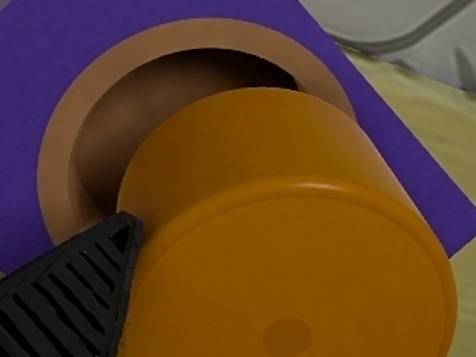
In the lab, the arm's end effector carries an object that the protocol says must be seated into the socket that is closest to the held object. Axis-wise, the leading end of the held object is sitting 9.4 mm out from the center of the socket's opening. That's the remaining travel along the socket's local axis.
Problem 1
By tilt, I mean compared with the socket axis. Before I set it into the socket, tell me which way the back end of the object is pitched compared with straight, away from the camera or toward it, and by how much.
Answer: Away from the camera by 3°

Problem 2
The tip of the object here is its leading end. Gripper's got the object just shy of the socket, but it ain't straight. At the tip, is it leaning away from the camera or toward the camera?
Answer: Toward

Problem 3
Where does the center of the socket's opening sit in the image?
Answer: (204, 178)

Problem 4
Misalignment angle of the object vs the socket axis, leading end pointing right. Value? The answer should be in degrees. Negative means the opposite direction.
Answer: 5

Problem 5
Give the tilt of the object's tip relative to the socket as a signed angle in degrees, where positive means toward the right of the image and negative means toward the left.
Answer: +5°

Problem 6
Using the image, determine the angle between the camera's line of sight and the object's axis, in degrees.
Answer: 33

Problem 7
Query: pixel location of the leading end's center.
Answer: (252, 209)

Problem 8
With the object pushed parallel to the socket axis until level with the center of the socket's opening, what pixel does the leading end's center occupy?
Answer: (243, 188)

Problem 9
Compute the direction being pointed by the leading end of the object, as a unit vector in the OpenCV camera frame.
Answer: [-0.08, -0.35, 0.93]

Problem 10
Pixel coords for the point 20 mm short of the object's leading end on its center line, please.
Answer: (269, 270)

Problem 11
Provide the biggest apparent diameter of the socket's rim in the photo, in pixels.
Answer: 270

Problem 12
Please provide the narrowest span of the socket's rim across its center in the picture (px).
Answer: 243

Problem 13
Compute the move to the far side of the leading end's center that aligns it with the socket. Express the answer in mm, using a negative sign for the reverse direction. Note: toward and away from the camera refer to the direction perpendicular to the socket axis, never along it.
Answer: -6
